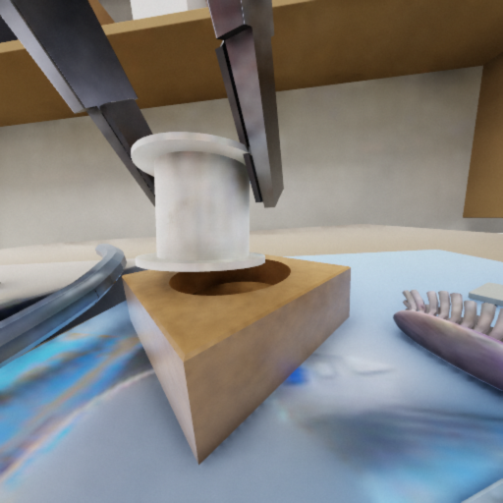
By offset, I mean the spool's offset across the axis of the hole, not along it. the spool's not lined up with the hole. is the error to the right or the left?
to the left
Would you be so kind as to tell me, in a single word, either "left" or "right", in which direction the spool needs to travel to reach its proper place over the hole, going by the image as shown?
right
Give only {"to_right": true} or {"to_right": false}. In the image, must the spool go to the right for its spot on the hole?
{"to_right": true}
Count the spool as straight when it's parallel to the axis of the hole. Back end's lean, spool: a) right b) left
a
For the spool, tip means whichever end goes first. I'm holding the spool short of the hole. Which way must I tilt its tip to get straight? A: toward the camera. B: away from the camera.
B
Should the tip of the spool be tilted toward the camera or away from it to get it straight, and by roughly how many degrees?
Away from the camera, 5°
